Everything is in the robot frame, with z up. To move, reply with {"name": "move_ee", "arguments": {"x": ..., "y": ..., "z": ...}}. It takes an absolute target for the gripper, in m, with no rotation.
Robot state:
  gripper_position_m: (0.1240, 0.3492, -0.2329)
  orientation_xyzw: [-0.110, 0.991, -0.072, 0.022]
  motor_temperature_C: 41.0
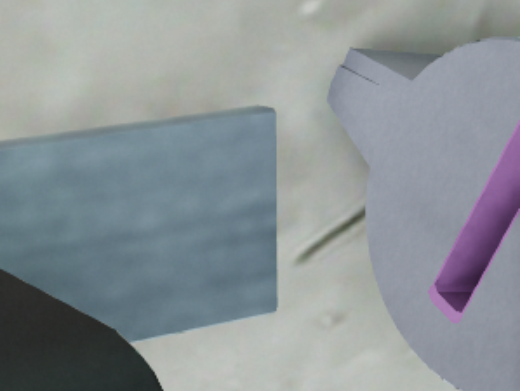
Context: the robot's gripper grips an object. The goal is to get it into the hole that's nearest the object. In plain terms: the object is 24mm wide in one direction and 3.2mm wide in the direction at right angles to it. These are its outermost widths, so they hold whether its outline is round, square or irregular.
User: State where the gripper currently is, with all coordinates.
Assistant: (0.1240, 0.3492, -0.2329)
